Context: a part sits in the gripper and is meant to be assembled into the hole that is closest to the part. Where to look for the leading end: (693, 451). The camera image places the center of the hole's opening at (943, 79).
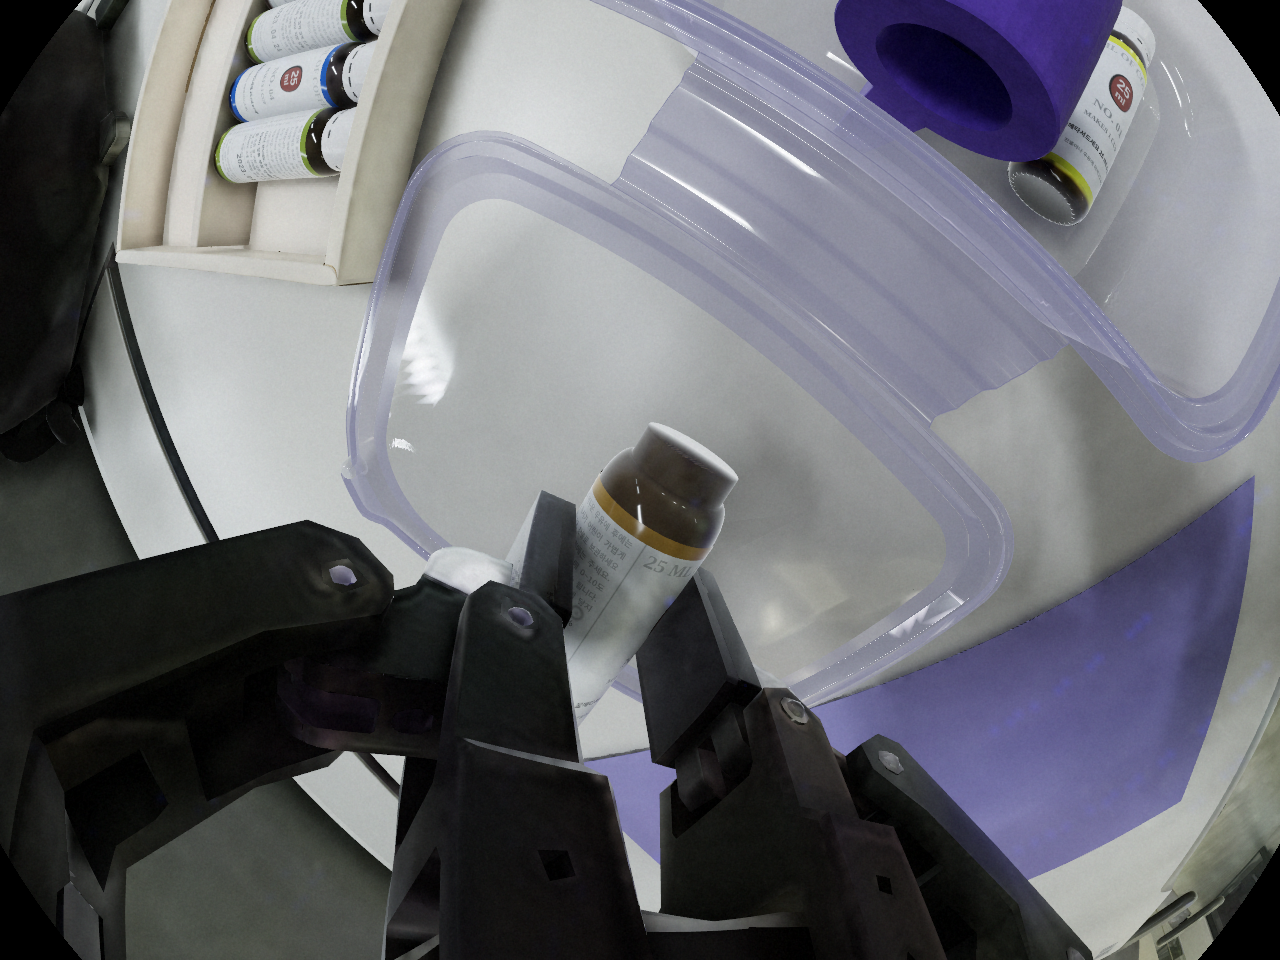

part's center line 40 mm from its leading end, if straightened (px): (585, 603)
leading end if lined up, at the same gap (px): (688, 454)
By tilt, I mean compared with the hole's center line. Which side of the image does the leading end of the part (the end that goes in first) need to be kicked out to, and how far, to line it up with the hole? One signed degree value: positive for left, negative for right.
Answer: -2.7°
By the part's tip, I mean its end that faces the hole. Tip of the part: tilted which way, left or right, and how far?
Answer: 2.7° to the left
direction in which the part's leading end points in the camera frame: [0.50, -0.81, -0.30]
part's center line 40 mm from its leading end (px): (585, 619)
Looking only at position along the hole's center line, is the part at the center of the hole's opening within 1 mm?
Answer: no
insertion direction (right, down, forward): [0.51, -0.76, -0.40]
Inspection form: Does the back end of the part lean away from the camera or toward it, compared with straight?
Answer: The back end leans 6.3° toward the camera.
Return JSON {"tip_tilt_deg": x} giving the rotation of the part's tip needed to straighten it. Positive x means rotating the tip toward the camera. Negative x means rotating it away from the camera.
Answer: {"tip_tilt_deg": 6.3}
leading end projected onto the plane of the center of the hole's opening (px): (939, 88)
